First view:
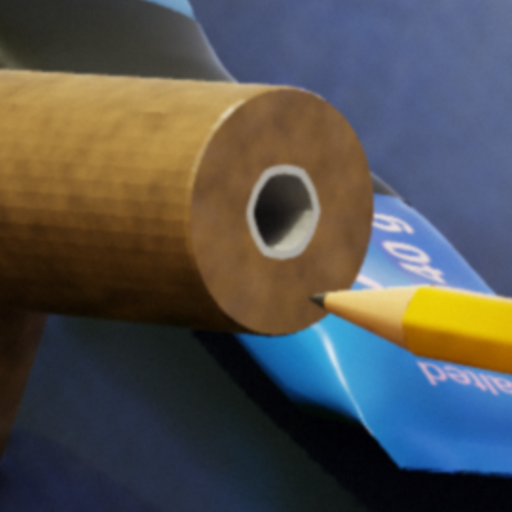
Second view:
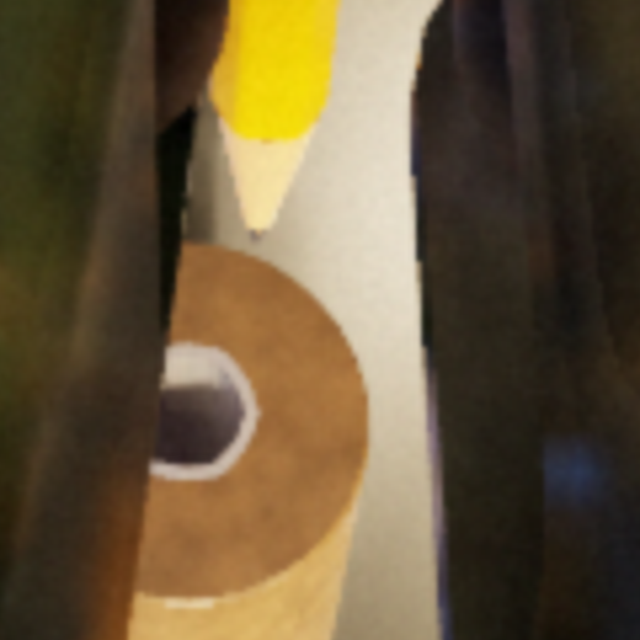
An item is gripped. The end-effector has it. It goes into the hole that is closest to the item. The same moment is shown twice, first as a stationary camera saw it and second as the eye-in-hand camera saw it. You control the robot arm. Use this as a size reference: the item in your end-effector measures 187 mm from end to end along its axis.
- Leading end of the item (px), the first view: (310, 298)
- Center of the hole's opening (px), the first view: (283, 211)
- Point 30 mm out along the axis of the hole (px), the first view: (493, 228)
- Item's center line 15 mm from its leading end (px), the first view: (415, 318)
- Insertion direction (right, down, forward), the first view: [-0.76, -0.05, 0.65]
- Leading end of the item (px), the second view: (256, 241)
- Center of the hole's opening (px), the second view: (186, 410)
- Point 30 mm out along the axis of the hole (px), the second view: (198, 188)
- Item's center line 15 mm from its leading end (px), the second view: (267, 112)
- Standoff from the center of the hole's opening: 9 mm
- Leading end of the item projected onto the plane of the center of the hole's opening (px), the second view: (250, 303)
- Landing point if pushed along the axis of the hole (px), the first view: (250, 292)

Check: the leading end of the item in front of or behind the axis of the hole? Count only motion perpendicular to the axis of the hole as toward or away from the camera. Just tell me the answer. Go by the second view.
Behind

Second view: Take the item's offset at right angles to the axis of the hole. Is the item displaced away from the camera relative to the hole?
Yes

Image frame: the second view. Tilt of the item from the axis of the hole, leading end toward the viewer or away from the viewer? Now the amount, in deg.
4° toward

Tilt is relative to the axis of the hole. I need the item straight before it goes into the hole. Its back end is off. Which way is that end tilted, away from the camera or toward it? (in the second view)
Away from the camera.

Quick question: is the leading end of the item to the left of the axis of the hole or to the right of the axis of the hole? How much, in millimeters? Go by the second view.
4 mm right
